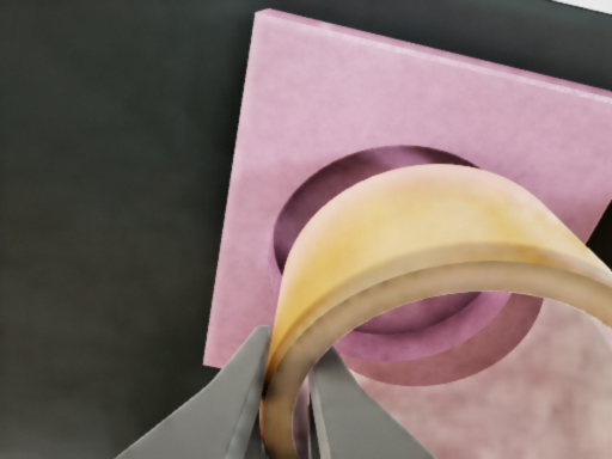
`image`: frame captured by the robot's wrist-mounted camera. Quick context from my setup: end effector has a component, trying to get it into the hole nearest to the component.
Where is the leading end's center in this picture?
(422, 298)
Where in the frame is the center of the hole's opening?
(392, 266)
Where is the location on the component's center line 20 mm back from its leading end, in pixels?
(435, 343)
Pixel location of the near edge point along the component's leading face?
(392, 168)
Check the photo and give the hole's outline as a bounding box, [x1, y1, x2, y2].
[267, 145, 523, 361]
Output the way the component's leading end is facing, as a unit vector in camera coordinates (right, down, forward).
[0.05, -0.45, 0.89]
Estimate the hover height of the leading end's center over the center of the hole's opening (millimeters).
21
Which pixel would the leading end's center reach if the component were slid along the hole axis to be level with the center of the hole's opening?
(411, 261)
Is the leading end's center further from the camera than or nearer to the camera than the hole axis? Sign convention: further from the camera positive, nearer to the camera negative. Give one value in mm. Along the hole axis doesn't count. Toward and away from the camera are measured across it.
0
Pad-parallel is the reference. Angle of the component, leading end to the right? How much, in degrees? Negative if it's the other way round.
+3
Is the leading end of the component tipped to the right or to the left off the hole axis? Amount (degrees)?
0 deg
